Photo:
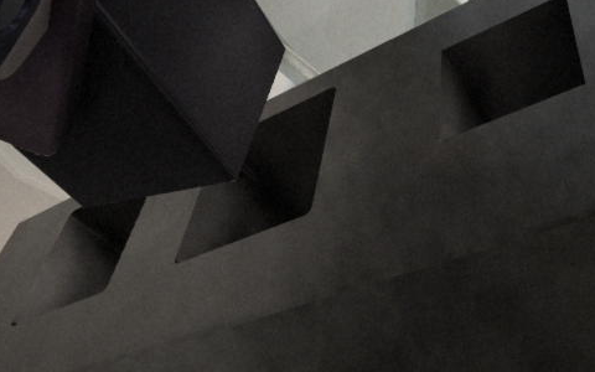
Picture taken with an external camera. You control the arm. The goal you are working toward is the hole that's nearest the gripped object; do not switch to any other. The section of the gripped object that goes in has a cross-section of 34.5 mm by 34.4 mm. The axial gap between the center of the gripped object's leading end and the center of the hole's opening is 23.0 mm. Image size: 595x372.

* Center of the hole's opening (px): (257, 172)
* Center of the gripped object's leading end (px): (190, 127)
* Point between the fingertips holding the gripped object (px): (60, 24)
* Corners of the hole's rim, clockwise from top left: (218, 141), (336, 85), (310, 213), (172, 265)
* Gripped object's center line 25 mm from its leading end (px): (103, 23)
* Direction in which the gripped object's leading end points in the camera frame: [0.40, 0.68, 0.62]
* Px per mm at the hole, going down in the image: 4.6
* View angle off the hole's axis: 62°
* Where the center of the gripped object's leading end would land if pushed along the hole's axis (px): (269, 198)
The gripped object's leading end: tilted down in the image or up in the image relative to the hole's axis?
Down
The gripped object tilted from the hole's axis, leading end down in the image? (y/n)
Yes
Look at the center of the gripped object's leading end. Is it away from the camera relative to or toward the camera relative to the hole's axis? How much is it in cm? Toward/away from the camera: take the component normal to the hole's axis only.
Toward, 1.16 cm
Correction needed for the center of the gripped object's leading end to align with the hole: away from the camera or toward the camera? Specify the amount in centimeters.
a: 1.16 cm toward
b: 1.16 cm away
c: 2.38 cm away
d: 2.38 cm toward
b
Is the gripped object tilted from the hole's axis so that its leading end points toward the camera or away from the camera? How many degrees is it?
Away, 8°
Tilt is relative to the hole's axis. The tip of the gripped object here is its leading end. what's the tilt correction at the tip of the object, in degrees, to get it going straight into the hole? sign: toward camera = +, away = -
+8°
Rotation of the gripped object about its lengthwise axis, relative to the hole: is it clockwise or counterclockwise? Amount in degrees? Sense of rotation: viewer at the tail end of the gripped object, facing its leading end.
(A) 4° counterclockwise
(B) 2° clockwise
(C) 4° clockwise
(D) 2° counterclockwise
C
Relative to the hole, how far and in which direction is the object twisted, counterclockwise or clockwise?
It's twisted 4° clockwise.
